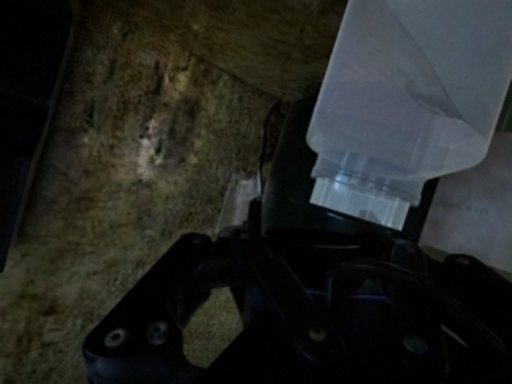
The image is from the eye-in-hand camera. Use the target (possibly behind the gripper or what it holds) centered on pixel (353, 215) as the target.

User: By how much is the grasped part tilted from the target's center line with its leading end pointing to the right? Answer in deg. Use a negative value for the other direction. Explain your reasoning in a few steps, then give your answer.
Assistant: Leading end at (313, 236)
10 mm back along its center line: (311, 255)
If it were straight, that would be at (307, 254)
The difference has a component of 4.6 px to the right
At about 2.01 px/mm, that's 4.6 / 2.01 = 2.3 mm
Its back end leans asin(2.3 / 10) = 13° that way, so its leading end points to the left
Final answer: -13
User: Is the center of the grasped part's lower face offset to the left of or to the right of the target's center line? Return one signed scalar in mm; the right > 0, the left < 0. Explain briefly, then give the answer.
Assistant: Leading end at (313, 236), target at (353, 215)
Gap along the axis ≈ 15.9 mm
Pushed straight on, it lands at (322, 206)
Its miss has a component of 32.1 px to the left
Scale that way ≈ 1.98 px/mm
Offset = 32.1 / 1.98 = 16.2 mm
Final answer: -16.2
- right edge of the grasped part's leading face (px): (370, 242)
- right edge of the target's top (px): (400, 230)
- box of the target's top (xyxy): [309, 202, 400, 230]
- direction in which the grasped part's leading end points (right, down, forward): [0.06, -1.00, -0.02]
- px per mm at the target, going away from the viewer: 0.1
